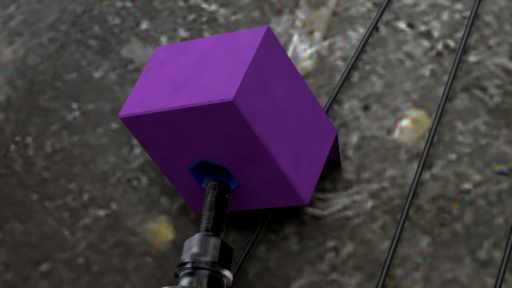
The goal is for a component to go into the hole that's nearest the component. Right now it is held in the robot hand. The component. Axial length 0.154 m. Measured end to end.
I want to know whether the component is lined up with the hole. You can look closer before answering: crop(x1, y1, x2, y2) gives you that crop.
crop(140, 80, 340, 280)
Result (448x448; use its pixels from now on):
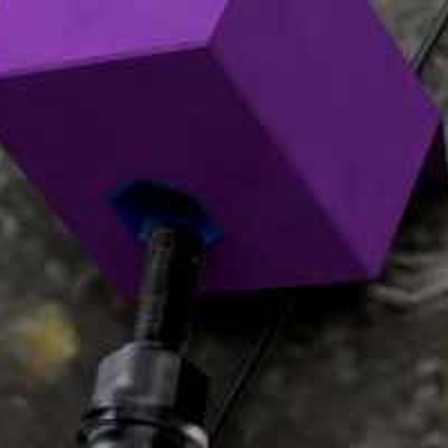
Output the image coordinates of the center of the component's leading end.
[177, 234]
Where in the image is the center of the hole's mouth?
[165, 218]
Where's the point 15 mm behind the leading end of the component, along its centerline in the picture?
[159, 337]
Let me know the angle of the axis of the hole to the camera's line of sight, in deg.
56
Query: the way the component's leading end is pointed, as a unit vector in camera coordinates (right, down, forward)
[0.14, -0.86, 0.50]
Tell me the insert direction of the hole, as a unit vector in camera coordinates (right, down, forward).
[0.33, -0.73, 0.60]
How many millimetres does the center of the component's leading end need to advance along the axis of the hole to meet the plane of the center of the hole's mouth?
2.1 mm
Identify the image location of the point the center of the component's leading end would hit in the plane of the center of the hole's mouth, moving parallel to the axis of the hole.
[183, 222]
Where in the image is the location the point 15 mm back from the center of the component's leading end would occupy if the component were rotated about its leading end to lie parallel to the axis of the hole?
[136, 323]
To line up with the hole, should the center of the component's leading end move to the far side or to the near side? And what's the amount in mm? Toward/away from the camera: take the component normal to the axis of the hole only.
0.9 mm to the far side
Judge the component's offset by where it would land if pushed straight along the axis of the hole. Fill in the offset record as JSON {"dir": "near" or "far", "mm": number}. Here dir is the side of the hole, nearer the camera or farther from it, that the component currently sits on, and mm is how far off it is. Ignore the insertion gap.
{"dir": "near", "mm": 0.9}
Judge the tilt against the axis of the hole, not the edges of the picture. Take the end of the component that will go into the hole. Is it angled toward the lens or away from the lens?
Toward the lens
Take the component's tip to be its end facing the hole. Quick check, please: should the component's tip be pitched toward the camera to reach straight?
No
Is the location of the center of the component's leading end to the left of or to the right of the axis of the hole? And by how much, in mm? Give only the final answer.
2.4 mm right
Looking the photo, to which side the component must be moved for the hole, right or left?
Left
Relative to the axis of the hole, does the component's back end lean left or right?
Right
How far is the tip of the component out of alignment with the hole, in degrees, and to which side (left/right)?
13 degrees, left
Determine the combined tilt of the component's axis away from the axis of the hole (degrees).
15
